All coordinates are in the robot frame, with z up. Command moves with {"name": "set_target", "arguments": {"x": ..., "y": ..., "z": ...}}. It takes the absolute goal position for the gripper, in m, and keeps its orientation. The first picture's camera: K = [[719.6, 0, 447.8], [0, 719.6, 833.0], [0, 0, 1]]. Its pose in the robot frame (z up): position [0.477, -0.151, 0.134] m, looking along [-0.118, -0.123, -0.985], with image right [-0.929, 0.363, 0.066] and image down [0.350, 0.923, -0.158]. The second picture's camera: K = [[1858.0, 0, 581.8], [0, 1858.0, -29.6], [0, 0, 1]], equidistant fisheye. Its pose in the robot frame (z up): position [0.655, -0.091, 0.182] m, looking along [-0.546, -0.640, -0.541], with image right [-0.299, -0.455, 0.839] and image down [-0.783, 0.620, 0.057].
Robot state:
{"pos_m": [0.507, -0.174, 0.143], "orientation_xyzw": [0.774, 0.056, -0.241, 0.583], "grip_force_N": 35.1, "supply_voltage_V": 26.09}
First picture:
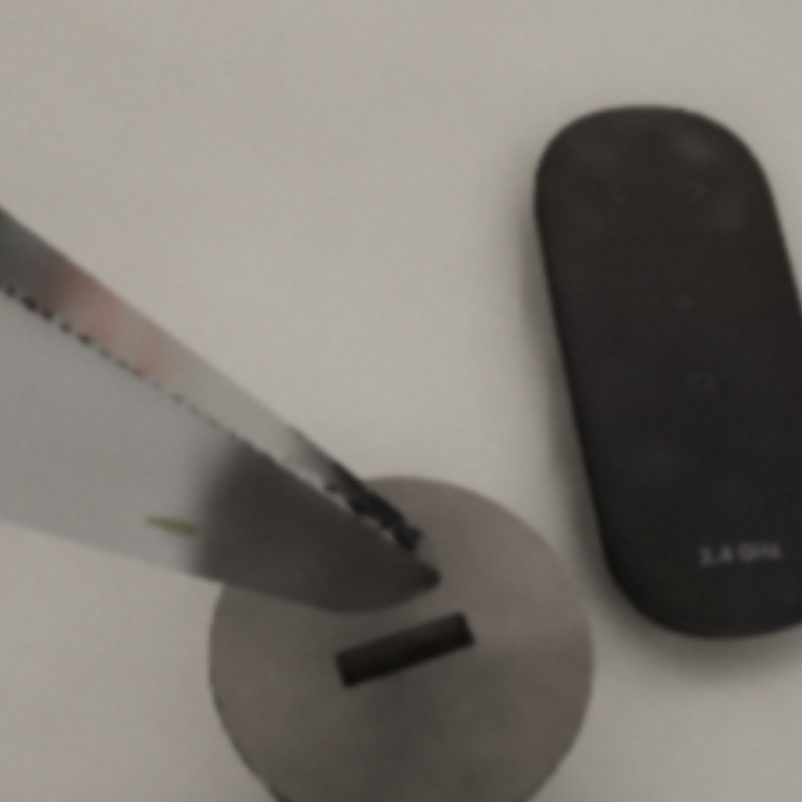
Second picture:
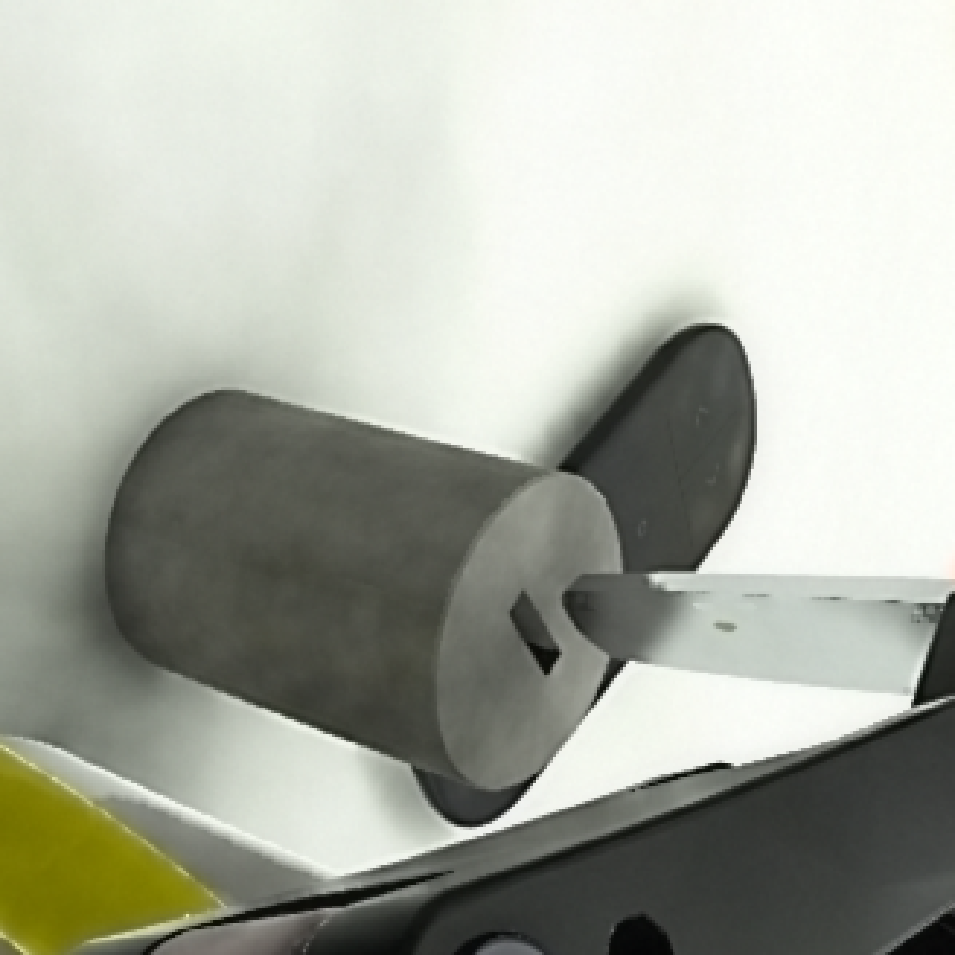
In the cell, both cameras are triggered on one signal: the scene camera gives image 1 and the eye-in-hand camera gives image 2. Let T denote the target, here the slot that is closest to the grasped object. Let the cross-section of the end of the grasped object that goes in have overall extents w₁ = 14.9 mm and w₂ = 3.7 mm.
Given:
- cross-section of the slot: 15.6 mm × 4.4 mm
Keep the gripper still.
{"name": "set_target", "arguments": {"x": 0.507, "y": -0.174, "z": 0.143}}
